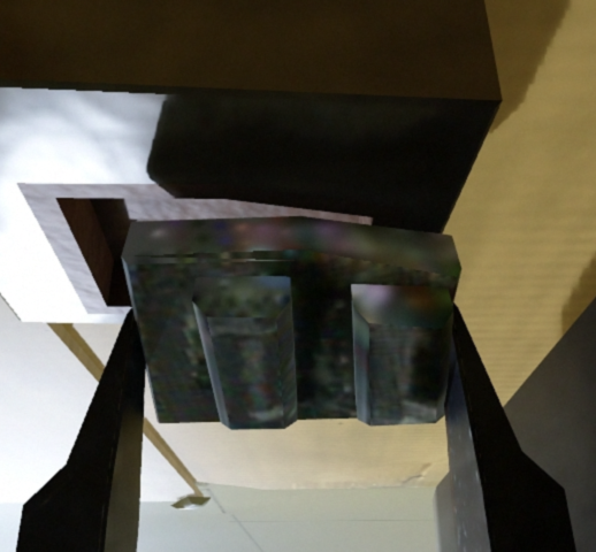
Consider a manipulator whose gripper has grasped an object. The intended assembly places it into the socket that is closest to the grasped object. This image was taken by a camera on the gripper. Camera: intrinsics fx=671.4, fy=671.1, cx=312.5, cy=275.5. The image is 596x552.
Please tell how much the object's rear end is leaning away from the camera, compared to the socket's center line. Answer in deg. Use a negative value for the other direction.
-20.7

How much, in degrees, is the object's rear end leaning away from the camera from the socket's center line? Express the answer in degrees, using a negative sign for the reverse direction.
-20.7

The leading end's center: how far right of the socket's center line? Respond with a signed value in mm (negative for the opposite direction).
13.7

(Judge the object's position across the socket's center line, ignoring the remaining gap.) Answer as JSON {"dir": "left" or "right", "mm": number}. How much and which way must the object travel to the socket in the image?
{"dir": "left", "mm": 13.7}

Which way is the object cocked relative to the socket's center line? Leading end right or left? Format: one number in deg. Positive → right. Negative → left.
0.4

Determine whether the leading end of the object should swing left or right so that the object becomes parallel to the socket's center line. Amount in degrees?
left, 0.4°

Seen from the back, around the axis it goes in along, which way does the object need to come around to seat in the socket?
Clockwise

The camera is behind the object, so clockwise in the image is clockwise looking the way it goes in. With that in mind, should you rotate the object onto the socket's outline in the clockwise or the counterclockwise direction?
Rotate it in the clockwise direction.

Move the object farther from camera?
Yes

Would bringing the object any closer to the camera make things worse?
Yes
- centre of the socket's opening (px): (223, 261)
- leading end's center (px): (293, 306)
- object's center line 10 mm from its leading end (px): (294, 345)
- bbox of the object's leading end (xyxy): [132, 212, 450, 381]
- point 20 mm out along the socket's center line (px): (217, 357)
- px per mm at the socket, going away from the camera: 2.5
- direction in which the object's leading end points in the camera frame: [-0.03, -0.66, 0.75]
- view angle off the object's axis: 44.0°
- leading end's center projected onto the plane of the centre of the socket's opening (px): (294, 256)
